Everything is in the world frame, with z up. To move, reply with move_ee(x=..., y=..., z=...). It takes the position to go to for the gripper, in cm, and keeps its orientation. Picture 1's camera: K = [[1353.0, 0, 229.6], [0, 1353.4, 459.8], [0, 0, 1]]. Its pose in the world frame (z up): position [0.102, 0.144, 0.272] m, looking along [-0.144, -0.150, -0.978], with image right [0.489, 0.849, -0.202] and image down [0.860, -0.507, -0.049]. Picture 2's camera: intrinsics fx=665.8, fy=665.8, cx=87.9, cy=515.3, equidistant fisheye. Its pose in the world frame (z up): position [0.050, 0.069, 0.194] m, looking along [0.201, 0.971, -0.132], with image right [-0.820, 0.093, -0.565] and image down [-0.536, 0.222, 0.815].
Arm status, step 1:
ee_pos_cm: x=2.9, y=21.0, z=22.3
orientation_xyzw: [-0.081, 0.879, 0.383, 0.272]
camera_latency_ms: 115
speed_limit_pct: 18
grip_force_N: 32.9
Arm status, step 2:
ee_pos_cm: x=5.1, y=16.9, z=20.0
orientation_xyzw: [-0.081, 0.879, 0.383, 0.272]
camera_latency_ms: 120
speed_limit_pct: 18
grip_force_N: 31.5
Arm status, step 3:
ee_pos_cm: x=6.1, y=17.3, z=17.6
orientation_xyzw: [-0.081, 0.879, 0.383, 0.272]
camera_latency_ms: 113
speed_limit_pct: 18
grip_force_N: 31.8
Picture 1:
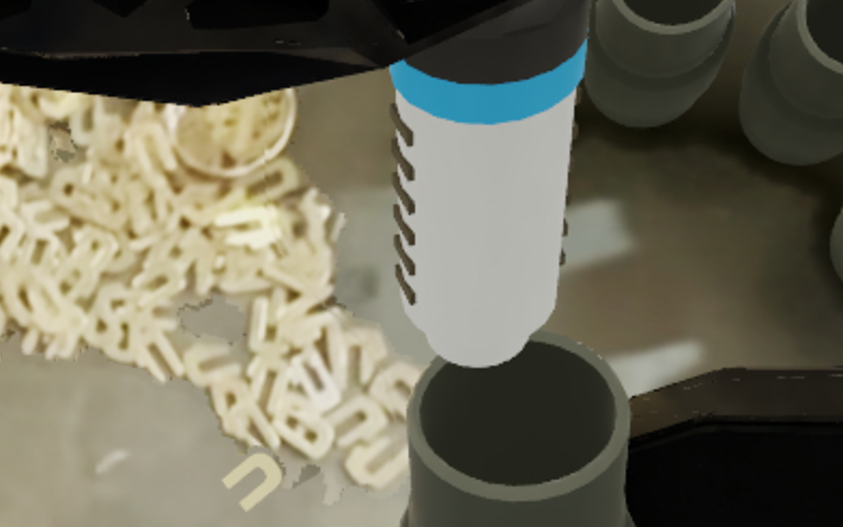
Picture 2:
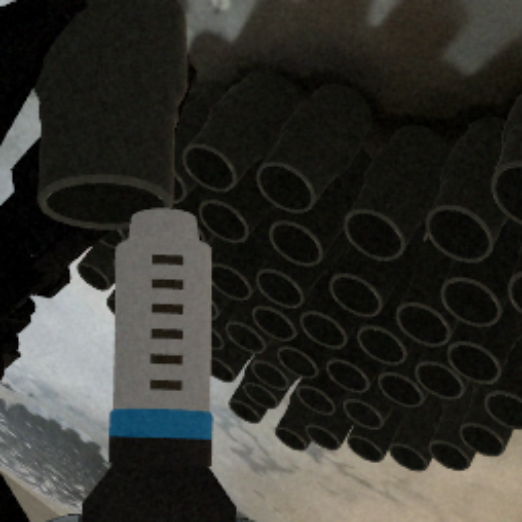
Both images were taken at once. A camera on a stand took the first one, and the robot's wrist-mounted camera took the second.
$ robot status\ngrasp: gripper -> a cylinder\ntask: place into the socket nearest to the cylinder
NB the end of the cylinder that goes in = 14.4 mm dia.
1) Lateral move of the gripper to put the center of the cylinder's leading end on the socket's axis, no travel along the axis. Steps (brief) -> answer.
Now at x=6.1, y=17.3, z=17.6
Move by x=0.8, y=0.0, z=0.5
x: 6.1 + 0.8 = 6.9
y: 17.3 + 0.0 = 17.3
z: 17.6 + 0.5 = 18.1
Answer: move_ee(x=6.9, y=17.3, z=18.1)
